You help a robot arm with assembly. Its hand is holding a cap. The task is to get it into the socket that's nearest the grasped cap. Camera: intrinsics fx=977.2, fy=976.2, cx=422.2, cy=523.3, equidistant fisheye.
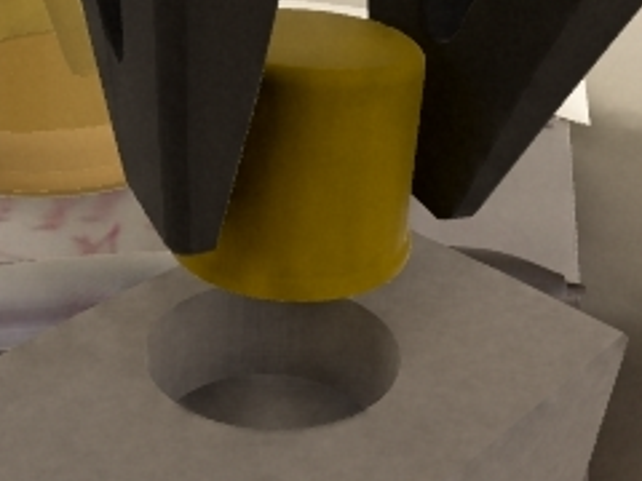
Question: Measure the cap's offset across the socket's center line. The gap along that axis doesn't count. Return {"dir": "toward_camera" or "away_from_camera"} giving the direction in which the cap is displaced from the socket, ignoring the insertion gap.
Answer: {"dir": "away_from_camera"}
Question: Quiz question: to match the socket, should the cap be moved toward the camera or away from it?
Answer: Toward it
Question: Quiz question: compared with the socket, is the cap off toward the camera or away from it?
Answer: Away from it
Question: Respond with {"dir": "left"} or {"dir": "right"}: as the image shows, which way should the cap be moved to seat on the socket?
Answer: {"dir": "left"}
